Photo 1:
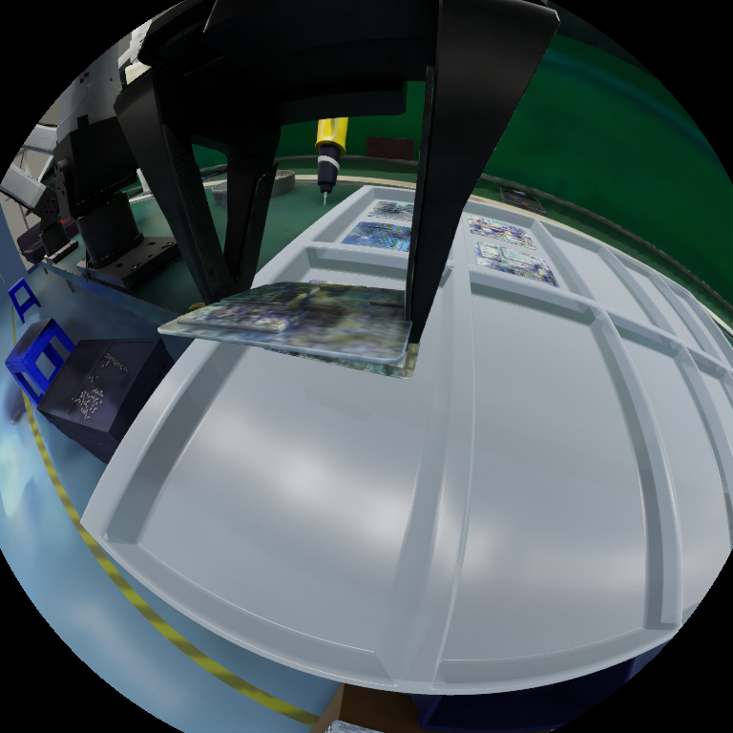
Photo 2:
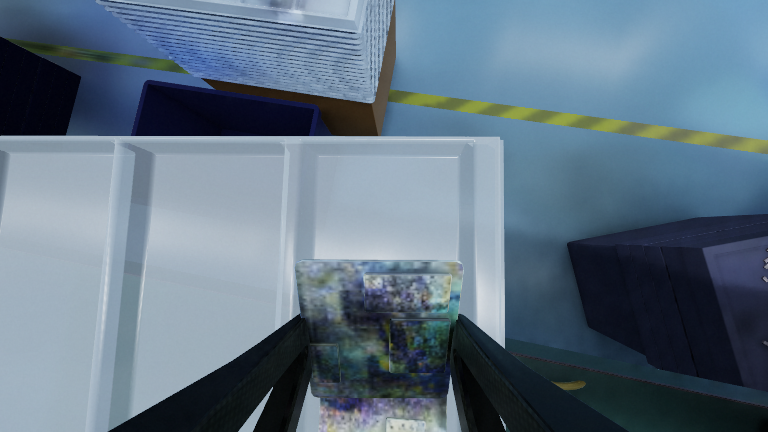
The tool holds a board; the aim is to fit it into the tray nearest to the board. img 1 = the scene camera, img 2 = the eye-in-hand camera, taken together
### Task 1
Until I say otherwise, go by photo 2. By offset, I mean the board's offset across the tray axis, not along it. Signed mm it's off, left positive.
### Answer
-1 mm
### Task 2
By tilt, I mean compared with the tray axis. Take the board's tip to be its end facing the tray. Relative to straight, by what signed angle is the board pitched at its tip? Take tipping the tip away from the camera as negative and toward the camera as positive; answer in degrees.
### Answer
+22°
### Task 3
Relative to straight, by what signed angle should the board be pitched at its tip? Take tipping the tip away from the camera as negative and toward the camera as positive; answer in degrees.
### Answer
-22°
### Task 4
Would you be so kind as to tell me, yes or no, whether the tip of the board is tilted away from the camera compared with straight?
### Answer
No
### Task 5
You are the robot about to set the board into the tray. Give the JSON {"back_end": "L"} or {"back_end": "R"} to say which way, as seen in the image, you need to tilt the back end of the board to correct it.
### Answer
{"back_end": "L"}
